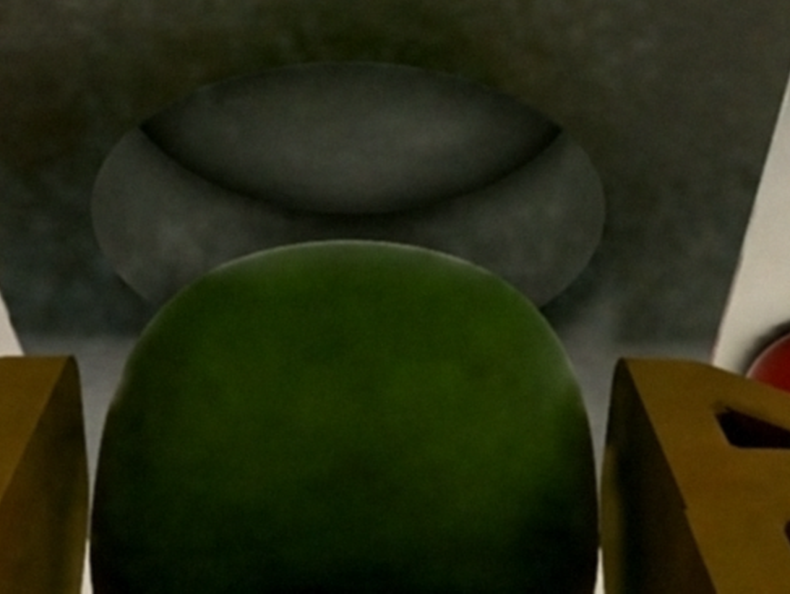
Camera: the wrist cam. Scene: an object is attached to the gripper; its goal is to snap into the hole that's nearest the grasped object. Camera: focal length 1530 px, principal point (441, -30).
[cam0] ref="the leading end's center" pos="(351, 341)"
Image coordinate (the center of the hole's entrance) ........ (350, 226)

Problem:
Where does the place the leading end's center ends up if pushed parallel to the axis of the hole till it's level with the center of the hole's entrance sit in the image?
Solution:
(352, 274)
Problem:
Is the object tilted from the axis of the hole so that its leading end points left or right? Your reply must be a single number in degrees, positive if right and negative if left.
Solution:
0
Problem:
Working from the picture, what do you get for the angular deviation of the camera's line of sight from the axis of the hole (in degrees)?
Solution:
56
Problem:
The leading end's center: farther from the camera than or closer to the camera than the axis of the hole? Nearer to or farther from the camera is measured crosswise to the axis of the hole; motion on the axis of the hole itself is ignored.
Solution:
farther
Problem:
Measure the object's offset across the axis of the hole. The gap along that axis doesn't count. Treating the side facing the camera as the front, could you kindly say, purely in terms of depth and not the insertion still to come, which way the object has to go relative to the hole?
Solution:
Toward the front
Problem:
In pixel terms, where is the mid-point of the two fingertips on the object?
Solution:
(349, 407)
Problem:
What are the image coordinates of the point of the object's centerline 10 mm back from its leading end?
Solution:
(347, 498)
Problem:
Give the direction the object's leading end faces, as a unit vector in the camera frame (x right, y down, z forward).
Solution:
[-0.02, -0.74, 0.67]
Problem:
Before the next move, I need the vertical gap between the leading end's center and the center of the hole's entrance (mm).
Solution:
4.8
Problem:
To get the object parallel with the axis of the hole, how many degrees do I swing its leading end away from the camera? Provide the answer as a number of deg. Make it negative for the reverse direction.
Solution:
1
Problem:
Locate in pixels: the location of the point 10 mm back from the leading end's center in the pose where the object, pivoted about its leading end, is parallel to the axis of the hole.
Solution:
(348, 496)
